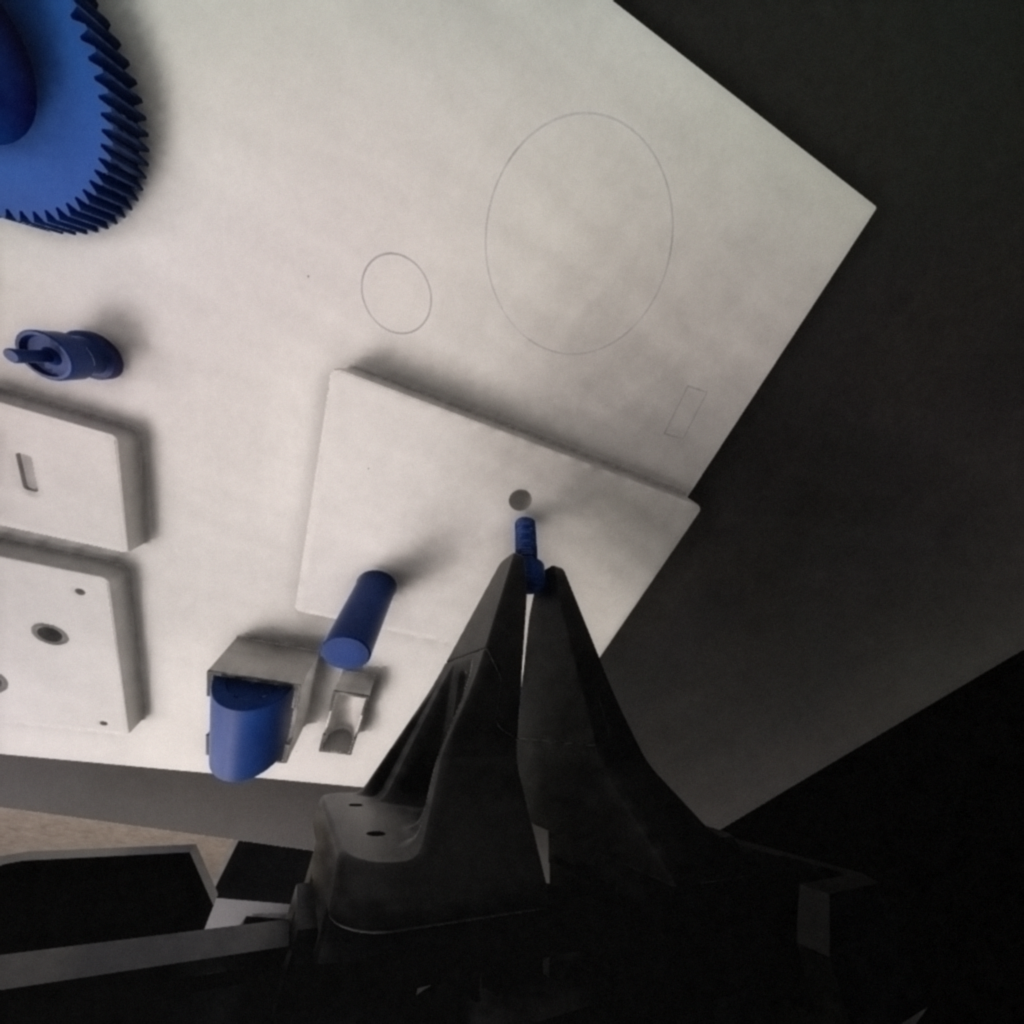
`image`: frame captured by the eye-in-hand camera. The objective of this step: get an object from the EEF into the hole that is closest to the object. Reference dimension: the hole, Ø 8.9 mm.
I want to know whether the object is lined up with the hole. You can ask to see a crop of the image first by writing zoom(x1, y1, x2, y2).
zoom(440, 460, 590, 610)
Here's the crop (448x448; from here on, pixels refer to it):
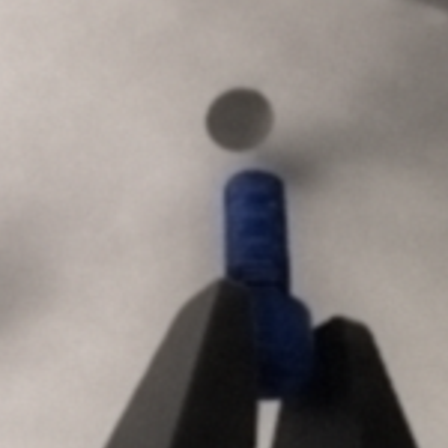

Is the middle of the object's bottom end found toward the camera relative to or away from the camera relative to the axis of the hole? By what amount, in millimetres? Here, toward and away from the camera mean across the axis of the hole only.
8.8 mm away

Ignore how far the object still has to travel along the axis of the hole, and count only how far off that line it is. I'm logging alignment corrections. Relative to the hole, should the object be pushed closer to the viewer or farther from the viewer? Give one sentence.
It should be pushed closer to the viewer.

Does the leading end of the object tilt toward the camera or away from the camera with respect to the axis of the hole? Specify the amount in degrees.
21° toward

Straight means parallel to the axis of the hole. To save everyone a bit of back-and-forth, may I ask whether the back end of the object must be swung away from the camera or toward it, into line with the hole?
Toward

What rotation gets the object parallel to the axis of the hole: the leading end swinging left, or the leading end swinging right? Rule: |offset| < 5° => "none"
Left

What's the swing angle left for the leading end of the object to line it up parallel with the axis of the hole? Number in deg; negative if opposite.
10
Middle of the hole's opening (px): (240, 120)
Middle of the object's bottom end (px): (254, 187)
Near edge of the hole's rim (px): (232, 90)
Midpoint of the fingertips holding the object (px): (261, 311)
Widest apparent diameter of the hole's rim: 67 px
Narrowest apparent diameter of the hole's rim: 61 px
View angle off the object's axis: 50°
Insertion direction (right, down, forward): [-0.09, -0.43, 0.90]
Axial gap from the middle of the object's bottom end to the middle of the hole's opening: 2.6 mm
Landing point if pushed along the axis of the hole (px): (251, 178)
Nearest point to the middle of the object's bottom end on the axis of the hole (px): (242, 128)
